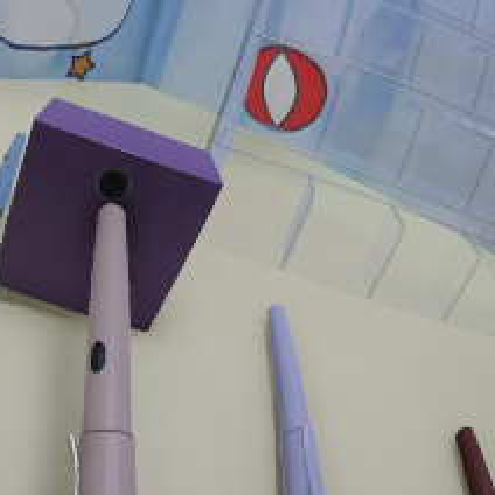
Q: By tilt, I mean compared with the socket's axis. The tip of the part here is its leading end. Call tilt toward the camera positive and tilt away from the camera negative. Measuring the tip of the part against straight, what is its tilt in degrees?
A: +12°
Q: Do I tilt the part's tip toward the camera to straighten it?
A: No.
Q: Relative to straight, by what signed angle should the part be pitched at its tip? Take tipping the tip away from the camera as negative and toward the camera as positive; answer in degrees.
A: -12°
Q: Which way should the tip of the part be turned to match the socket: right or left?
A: Right
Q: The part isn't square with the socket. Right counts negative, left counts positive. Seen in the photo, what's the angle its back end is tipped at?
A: -4°
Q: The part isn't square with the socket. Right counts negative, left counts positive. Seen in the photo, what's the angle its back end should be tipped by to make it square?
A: 4°
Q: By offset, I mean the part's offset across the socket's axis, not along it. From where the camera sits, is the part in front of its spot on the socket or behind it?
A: behind
